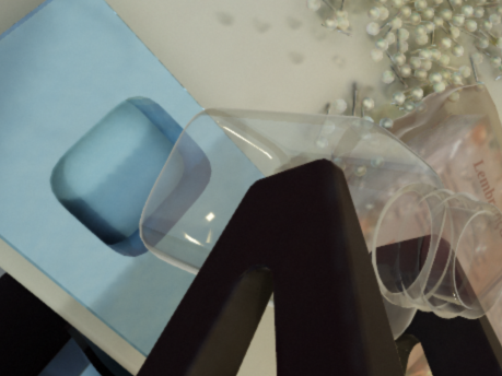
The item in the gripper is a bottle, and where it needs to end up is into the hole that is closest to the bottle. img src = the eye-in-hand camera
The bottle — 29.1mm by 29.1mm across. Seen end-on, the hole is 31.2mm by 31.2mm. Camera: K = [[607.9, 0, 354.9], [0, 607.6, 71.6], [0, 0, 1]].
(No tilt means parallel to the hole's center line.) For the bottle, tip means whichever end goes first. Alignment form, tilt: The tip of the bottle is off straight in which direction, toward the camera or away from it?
The tip is off straight by 8.9° toward the camera.
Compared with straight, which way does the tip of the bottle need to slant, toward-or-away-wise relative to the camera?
Away from the camera
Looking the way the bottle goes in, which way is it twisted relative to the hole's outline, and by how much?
Counterclockwise, 17.4°
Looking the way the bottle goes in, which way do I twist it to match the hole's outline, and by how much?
Clockwise, 17.4°
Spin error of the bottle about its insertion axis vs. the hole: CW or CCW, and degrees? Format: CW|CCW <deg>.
CCW 17.4
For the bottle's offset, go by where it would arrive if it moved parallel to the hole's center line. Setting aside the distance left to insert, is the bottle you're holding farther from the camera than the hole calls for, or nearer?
Farther
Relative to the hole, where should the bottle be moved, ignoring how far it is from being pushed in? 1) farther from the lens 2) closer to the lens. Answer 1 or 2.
2
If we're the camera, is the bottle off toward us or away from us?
away from us
